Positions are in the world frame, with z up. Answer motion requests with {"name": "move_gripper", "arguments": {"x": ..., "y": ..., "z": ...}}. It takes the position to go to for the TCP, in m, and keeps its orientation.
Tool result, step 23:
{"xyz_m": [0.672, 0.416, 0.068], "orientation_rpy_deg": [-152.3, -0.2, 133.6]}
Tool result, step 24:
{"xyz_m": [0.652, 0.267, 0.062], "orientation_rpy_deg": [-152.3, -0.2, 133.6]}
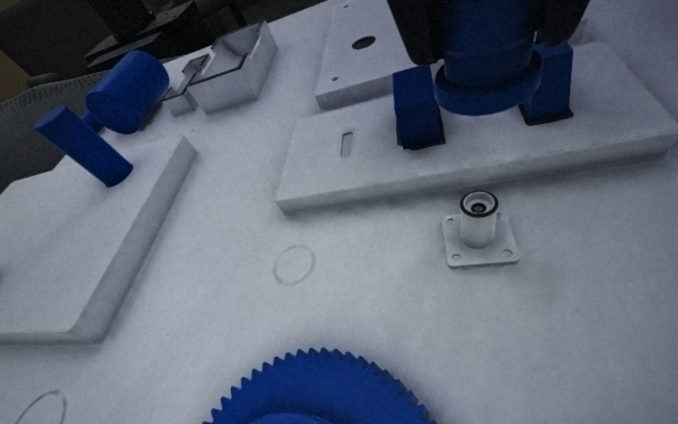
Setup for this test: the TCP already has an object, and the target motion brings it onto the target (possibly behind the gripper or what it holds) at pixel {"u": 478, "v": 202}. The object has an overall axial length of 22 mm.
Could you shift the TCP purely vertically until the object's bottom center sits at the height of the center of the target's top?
{"name": "move_gripper", "arguments": {"x": 0.652, "y": 0.267, "z": 0.029}}

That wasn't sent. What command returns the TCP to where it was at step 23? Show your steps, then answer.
Now at [0.652, 0.267, 0.062]
Move by [0.020, 0.149, 0.006]
x: 0.652 + 0.020 = 0.672
y: 0.267 + 0.149 = 0.416
z: 0.062 + 0.006 = 0.068
Answer: {"name": "move_gripper", "arguments": {"x": 0.672, "y": 0.416, "z": 0.068}}
